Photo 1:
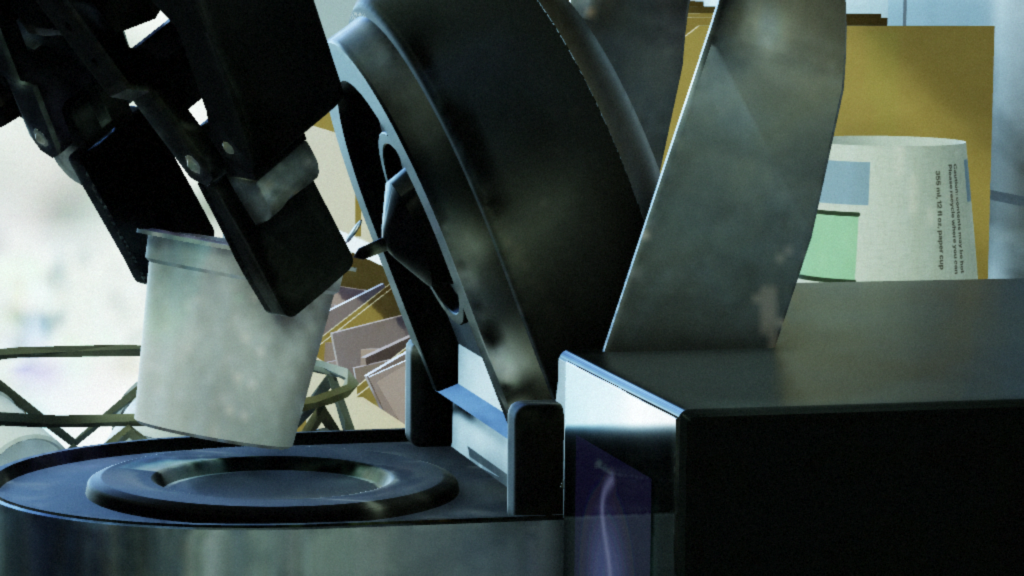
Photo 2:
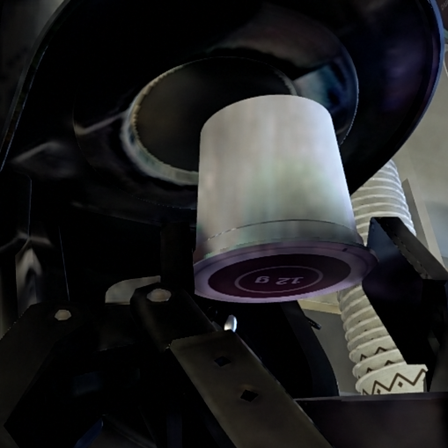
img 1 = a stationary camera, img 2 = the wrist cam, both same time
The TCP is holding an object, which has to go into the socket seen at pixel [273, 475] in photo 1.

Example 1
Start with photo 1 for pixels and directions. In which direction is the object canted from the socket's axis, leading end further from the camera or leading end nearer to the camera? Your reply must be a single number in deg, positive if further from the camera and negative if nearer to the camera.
-5

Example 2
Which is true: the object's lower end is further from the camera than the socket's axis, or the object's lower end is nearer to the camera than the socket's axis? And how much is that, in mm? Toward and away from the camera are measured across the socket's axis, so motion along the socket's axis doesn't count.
further, 6.2 mm

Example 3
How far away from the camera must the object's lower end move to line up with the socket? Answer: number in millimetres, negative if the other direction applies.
-6.2

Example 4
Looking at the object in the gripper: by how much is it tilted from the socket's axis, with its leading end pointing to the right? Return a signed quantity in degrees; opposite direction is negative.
-10

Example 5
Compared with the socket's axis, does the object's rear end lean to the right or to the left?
right
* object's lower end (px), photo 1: (213, 435)
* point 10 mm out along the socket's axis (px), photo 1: (273, 432)
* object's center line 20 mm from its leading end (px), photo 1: (228, 349)
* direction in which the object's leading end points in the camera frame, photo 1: [-0.18, 0.98, 0.01]
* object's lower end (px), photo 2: (264, 130)
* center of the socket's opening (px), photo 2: (215, 129)
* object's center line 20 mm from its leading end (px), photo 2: (270, 194)
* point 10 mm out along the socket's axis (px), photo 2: (218, 155)
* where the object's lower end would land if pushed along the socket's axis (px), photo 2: (261, 108)
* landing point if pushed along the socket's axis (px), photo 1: (213, 471)
